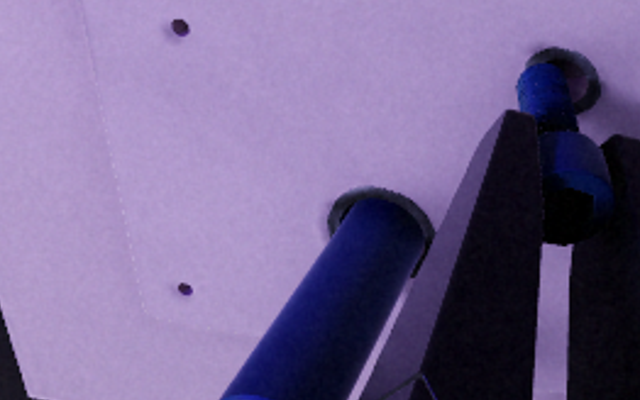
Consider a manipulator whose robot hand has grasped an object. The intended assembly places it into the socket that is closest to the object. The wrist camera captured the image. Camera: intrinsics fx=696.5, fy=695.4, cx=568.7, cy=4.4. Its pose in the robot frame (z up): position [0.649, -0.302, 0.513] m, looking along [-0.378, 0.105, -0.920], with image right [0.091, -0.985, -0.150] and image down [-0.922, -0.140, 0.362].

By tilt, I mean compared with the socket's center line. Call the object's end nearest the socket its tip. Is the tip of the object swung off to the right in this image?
No.
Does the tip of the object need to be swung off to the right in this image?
Yes.
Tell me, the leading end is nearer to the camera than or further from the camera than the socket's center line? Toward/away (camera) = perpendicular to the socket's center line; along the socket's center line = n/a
Nearer
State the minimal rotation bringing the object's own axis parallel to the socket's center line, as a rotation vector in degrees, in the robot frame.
[-18, 5, 0]
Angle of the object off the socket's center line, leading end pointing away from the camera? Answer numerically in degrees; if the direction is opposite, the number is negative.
-1
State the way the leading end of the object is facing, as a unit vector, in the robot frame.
[0.08, 0.30, -0.95]
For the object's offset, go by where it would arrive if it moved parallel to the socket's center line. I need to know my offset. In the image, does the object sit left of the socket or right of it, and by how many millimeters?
Left of it, 3 mm
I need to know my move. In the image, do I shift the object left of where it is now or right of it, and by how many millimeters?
Right of it, 3 mm
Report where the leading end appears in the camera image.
[541, 82]
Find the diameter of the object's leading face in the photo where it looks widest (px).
51 px
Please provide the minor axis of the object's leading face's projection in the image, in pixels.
41 px
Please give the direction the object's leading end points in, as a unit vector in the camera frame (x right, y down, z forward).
[-0.15, -0.46, 0.88]
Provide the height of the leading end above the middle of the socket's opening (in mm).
3 mm
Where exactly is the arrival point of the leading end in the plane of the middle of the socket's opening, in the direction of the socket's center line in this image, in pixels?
[545, 73]
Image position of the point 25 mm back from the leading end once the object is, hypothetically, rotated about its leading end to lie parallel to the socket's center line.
[504, 174]
